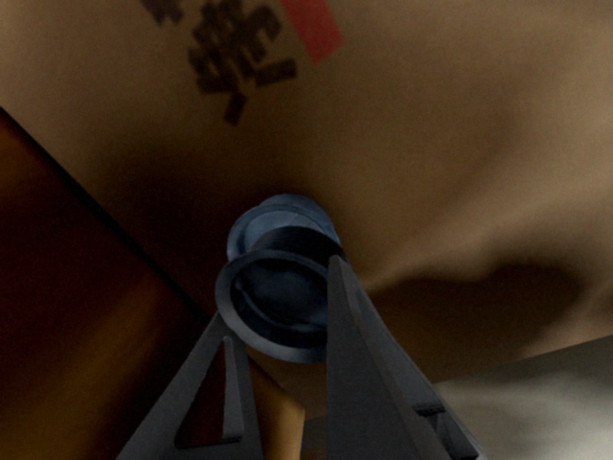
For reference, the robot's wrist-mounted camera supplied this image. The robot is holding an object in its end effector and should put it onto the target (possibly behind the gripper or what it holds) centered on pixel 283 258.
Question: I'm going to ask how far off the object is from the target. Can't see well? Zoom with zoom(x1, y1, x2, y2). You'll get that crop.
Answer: zoom(160, 160, 440, 440)
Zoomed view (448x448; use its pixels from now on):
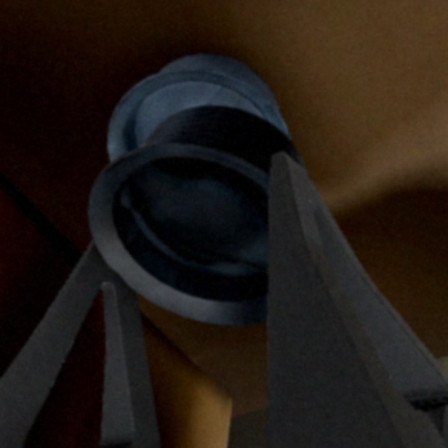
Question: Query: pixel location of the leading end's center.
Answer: (225,178)
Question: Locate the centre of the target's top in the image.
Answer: (198,158)
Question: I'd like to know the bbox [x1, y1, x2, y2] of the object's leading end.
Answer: [147, 104, 308, 239]
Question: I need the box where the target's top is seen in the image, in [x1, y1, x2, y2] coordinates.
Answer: [106, 69, 292, 230]
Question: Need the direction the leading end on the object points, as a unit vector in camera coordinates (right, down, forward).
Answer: [0.22, -0.46, 0.86]
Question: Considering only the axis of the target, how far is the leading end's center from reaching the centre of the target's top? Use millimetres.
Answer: 5.2 mm
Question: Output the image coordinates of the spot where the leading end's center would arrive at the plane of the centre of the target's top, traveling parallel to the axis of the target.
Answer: (226,170)
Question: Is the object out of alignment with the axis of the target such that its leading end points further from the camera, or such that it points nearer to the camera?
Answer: nearer
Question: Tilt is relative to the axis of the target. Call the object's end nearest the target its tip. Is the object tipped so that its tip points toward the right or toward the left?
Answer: Its tip points toward the right.
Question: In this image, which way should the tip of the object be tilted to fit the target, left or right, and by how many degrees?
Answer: Left, 7 degrees
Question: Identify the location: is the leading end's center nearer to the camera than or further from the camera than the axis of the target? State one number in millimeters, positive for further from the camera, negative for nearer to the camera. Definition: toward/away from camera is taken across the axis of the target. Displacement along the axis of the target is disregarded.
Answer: 2.4
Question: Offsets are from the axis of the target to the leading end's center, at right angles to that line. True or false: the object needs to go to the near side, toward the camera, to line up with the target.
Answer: True
